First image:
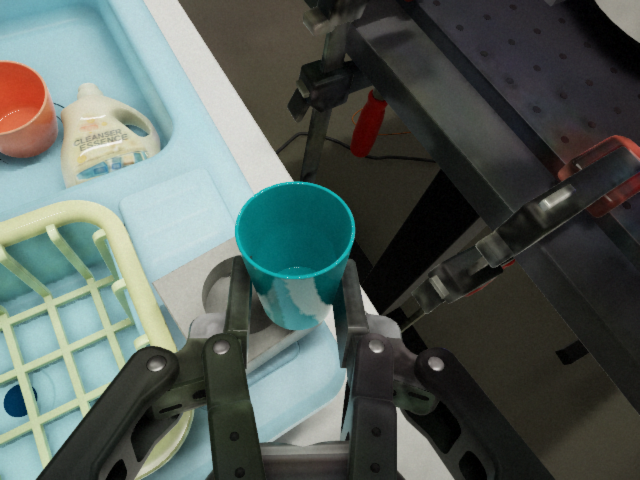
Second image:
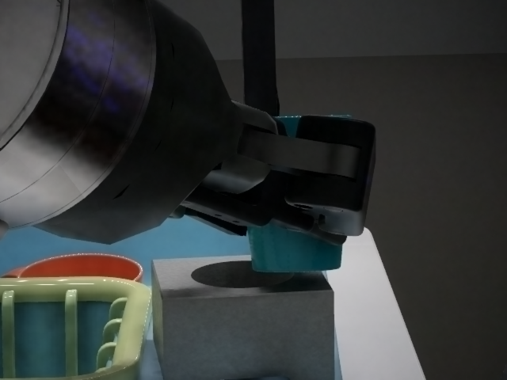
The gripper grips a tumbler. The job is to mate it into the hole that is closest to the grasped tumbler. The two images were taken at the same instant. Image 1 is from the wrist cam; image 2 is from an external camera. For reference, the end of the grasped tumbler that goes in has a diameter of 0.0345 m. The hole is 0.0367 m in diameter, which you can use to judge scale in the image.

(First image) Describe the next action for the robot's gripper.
Swing the tumbler's upper end 7° to the right and 10° nearer to the camera, pivoting on its bottom. Move the tumbler 23.4 mm to the left and 1.1 mm further from the camera. Then push it straight in.
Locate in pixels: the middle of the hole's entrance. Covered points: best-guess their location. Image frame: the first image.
(244, 293)
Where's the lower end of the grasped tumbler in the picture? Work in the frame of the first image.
(297, 298)
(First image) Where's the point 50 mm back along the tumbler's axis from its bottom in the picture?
(295, 231)
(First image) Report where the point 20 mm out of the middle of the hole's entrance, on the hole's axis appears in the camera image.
(243, 278)
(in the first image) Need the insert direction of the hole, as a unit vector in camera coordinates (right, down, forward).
[-0.13, 0.41, 0.90]
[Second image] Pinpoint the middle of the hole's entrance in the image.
(242, 274)
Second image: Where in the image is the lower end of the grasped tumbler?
(296, 269)
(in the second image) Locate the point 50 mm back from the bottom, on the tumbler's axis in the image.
(292, 125)
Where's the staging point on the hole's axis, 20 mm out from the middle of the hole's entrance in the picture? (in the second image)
(241, 219)
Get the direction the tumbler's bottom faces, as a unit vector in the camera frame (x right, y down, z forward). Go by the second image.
[0.03, 1.00, 0.02]
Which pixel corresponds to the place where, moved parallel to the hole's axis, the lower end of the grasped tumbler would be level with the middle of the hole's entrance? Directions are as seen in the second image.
(296, 283)
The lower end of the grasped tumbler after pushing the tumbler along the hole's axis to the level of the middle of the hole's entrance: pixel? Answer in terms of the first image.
(296, 301)
